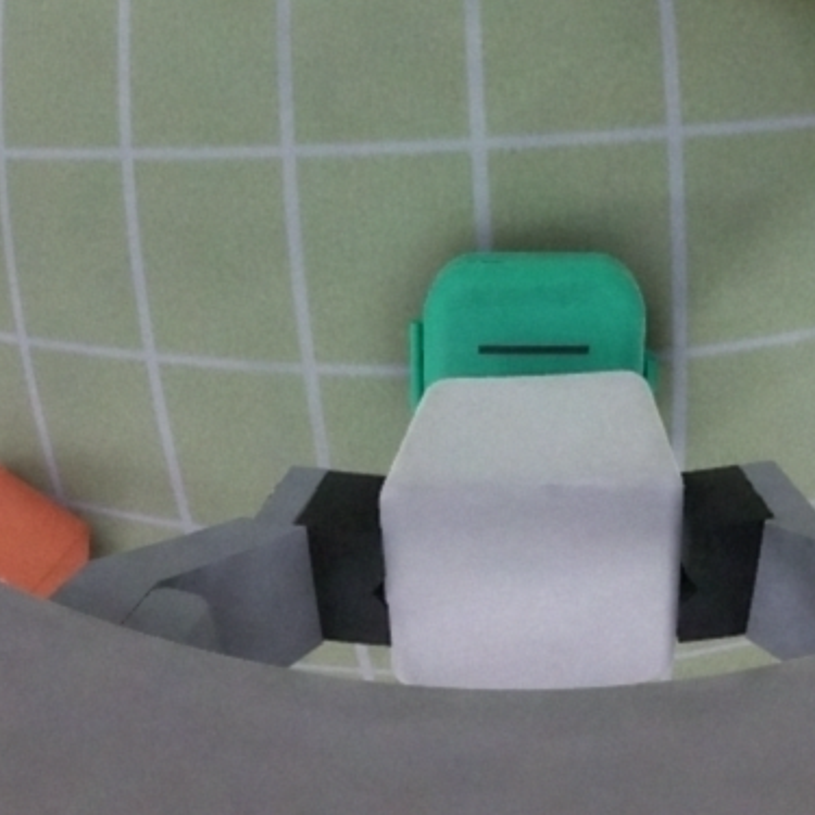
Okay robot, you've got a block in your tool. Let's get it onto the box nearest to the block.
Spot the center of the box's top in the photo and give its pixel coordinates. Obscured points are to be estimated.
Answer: (533,413)
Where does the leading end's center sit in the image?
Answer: (536,472)
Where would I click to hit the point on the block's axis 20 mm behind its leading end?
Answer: (541,536)
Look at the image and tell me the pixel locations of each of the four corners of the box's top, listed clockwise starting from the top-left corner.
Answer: (431,291), (638,291), (623,512), (436,514)
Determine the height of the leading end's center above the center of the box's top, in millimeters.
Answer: 20.9
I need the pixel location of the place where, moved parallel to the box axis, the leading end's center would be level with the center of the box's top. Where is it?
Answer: (531,413)
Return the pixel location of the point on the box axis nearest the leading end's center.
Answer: (539,471)
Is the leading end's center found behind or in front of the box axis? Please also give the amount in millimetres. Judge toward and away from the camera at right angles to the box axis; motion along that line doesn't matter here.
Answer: 0.1 mm behind
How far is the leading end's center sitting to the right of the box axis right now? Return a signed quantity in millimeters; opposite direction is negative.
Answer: -0.4
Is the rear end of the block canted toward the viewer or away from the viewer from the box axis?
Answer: Toward
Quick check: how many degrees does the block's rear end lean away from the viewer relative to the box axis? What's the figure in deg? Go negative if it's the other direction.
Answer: -6
